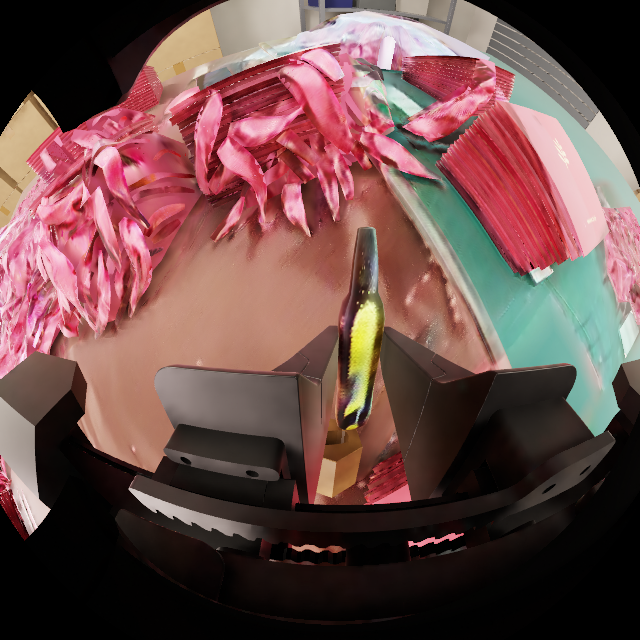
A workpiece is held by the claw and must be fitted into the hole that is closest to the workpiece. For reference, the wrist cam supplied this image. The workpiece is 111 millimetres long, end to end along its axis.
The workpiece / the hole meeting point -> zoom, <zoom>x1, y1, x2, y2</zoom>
<zoom>280, 330, 450, 500</zoom>
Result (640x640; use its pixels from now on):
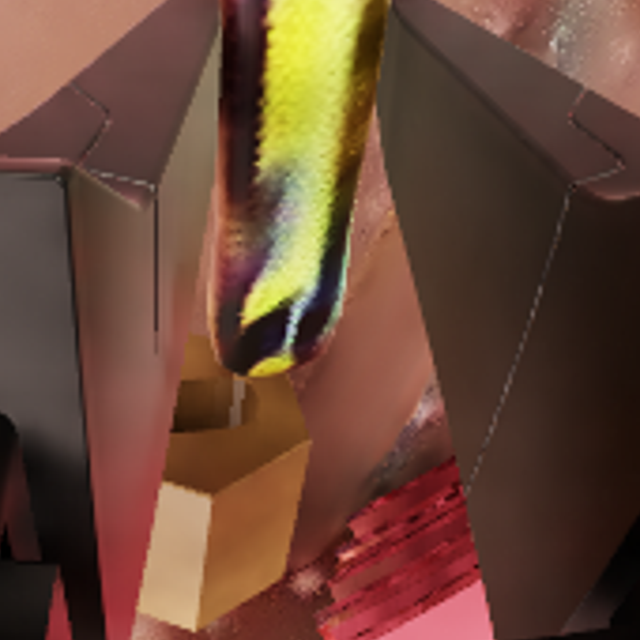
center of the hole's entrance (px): (192,404)
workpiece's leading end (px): (267,364)
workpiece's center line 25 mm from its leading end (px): (279,265)
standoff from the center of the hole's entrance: 3 mm
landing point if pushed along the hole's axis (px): (265,379)
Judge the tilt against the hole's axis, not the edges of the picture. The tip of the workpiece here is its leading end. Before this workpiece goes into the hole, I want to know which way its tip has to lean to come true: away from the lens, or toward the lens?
Toward the lens
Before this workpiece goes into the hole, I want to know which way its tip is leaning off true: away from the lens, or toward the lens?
Away from the lens
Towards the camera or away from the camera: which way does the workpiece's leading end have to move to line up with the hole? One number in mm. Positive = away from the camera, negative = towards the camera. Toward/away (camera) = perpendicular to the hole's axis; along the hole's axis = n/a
-7
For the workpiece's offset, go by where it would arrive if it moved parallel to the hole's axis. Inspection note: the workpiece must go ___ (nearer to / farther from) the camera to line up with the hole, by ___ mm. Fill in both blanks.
Nearer to, 7 mm
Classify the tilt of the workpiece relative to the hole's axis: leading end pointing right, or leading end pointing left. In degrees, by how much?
0.9° right
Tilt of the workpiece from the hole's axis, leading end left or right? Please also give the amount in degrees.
0.9° right
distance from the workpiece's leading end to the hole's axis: 13 mm
